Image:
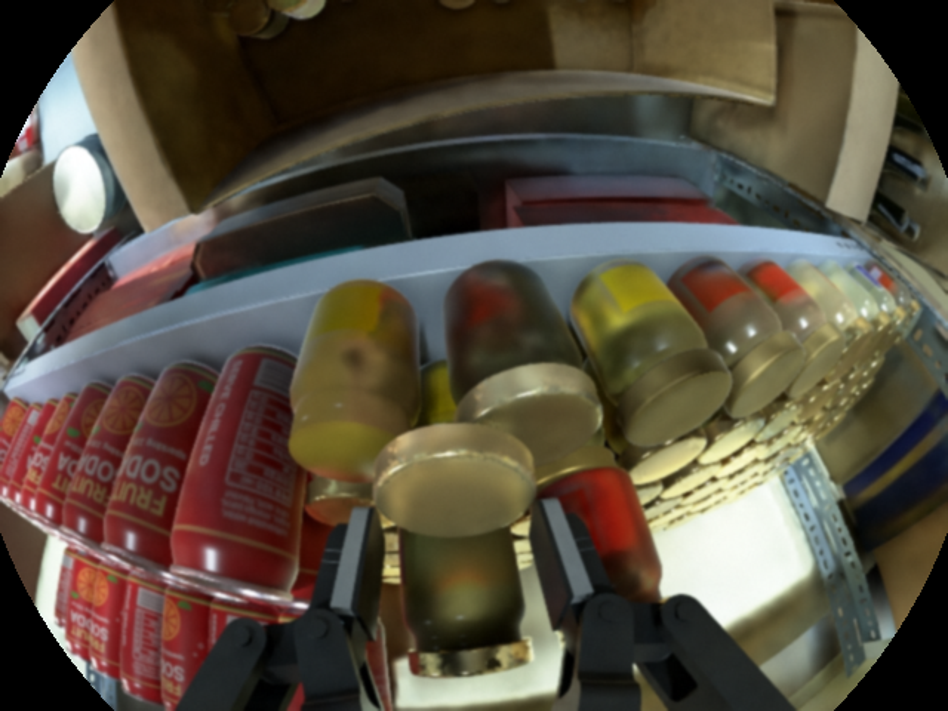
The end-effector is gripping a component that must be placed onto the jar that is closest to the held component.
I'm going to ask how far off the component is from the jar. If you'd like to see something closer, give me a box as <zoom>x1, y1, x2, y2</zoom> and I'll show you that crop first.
<zoom>200, 200, 710, 710</zoom>
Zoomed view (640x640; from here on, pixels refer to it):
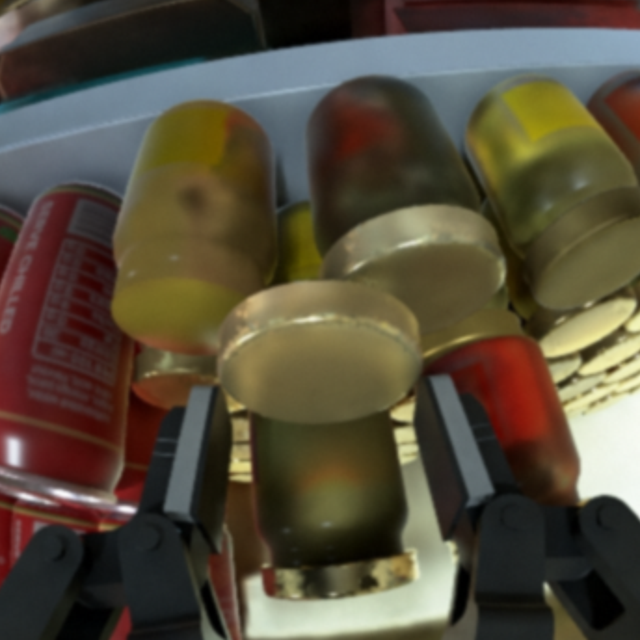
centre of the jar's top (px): (188, 322)
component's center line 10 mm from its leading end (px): (321, 380)
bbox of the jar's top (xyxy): [111, 277, 267, 355]
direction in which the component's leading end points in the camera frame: [-0.08, -0.57, 0.81]
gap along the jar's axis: 10.3 mm
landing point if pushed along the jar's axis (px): (315, 312)
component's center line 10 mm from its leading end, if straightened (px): (323, 383)
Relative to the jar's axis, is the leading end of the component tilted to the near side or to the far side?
far side
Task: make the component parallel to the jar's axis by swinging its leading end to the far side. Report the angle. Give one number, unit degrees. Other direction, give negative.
-10
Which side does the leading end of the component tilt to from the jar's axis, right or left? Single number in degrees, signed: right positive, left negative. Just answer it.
4
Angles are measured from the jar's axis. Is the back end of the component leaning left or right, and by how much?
Left, 4°
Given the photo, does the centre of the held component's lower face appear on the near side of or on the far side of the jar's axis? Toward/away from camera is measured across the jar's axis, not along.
near side
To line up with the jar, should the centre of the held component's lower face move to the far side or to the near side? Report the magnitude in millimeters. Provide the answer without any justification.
far side, 6.1 mm
